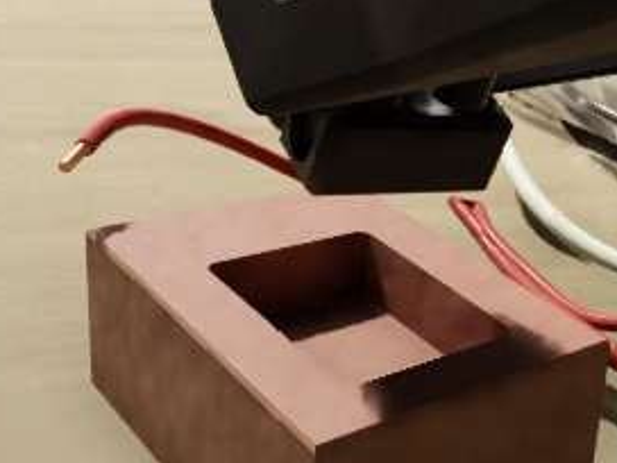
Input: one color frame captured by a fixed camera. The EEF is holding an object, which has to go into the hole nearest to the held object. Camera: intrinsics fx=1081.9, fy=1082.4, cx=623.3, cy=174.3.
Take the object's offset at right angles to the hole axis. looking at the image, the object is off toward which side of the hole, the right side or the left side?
the left side

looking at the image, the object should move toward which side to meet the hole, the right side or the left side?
the right side

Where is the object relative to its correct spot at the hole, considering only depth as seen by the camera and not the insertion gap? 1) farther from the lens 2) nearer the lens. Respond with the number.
2

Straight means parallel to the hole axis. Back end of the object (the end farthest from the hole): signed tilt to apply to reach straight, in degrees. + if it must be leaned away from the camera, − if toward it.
14°

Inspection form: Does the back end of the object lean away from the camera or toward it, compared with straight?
The back end leans 14° toward the camera.

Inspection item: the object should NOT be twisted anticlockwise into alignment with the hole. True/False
False

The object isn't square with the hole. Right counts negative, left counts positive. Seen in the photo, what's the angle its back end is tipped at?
-13°
